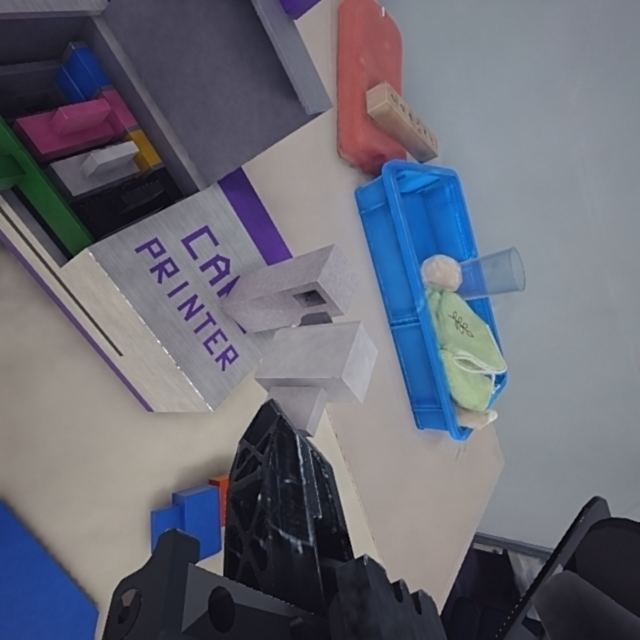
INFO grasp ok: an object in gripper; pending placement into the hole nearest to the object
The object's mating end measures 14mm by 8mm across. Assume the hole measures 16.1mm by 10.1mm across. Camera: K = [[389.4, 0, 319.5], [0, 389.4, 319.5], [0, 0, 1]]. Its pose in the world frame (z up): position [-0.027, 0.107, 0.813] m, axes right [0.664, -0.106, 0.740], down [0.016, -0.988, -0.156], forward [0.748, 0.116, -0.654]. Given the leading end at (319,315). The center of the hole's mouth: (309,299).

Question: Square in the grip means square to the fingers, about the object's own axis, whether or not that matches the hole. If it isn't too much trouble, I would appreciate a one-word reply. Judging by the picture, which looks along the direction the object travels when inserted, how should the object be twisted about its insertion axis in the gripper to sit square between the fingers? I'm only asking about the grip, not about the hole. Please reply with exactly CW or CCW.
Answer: CCW

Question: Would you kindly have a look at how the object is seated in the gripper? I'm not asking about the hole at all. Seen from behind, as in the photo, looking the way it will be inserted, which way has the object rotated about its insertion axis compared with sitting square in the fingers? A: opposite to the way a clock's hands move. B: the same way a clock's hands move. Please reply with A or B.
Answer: B

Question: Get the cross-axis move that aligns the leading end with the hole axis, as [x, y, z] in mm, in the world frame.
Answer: [-2.7, 2.2, -8.7]

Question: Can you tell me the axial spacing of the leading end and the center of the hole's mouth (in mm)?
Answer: 10

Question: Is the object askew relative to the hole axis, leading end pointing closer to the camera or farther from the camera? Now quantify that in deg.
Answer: 1° farther

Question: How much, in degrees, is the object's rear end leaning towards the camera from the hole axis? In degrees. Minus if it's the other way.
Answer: +1

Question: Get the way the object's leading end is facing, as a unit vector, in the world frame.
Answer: [0.63, 0.78, -0.02]

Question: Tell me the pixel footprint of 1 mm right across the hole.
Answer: 2.0

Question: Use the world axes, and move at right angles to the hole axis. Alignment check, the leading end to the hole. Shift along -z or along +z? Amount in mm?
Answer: 9 mm -z

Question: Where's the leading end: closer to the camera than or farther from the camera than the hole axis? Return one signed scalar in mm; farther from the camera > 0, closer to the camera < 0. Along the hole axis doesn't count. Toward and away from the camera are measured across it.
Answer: -5

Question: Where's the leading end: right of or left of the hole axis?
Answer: Right

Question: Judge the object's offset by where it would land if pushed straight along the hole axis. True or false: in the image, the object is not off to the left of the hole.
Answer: True

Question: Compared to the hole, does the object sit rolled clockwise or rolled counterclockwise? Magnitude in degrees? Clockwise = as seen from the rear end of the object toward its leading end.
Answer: 6° clockwise

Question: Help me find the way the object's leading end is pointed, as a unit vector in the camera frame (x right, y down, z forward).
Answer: [0.32, -0.75, 0.57]

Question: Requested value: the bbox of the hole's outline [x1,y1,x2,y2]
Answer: [291, 289, 327, 308]

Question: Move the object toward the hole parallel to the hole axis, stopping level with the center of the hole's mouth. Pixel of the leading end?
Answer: (326,300)

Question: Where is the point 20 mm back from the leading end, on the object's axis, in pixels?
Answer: (305,349)
